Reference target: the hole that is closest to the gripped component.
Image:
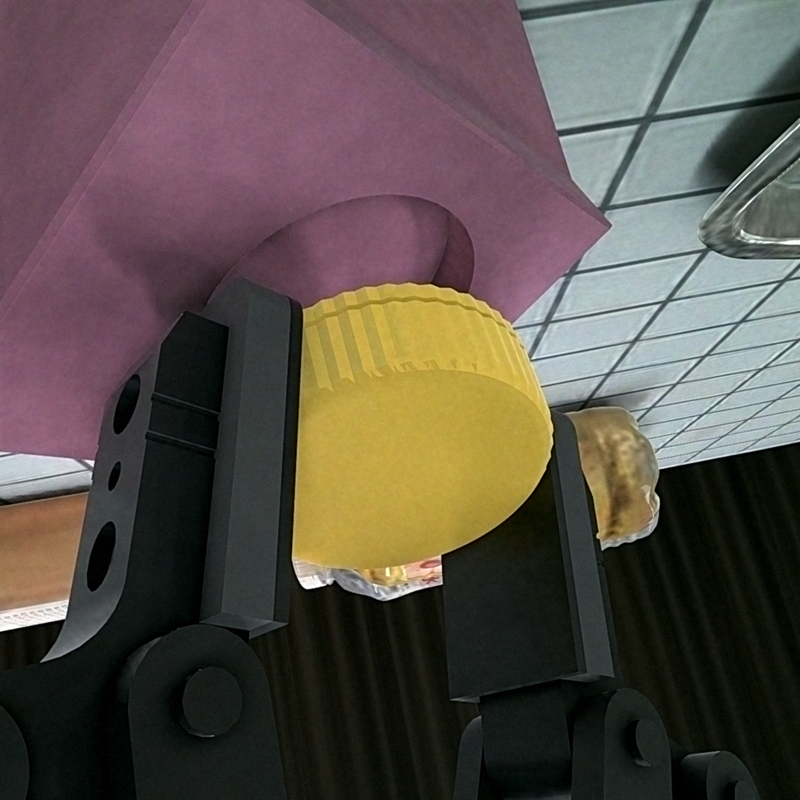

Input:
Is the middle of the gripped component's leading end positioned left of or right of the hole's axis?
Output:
left

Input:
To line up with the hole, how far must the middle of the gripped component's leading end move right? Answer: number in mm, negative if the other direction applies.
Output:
1.1

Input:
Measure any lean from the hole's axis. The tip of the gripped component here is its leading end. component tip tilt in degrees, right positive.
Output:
10

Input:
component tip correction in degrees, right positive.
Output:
-10

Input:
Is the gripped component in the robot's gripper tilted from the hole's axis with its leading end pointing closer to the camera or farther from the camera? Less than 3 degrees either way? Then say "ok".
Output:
farther

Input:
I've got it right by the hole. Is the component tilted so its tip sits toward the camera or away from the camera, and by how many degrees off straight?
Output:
Tip away from the camera, 13°

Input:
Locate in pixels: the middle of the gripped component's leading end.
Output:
x=380, y=403

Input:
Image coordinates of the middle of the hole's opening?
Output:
x=342, y=318

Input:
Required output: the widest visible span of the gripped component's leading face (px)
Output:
306

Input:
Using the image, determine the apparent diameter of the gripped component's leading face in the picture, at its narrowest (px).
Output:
208

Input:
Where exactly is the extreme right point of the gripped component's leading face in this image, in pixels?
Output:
x=523, y=345

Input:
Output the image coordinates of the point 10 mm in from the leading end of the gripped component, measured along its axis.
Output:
x=396, y=461

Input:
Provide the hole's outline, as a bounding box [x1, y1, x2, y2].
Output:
[195, 194, 474, 415]

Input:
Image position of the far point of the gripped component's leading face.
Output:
x=421, y=484

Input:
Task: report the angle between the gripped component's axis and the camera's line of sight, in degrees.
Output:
47

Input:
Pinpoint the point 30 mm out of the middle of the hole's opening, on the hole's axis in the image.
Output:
x=440, y=489

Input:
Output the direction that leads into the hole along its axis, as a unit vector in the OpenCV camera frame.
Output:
[-0.44, -0.75, 0.50]

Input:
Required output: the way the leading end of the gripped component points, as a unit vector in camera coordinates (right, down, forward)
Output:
[-0.21, -0.71, 0.67]

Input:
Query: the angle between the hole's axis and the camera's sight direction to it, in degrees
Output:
53

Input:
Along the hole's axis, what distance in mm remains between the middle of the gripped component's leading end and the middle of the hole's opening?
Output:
15.5 mm

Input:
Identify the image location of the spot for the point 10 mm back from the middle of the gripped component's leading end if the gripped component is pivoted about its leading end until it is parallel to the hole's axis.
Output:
x=414, y=463

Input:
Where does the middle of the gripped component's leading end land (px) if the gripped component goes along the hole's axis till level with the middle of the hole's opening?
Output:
x=334, y=320

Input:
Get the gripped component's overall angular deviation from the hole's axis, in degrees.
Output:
17
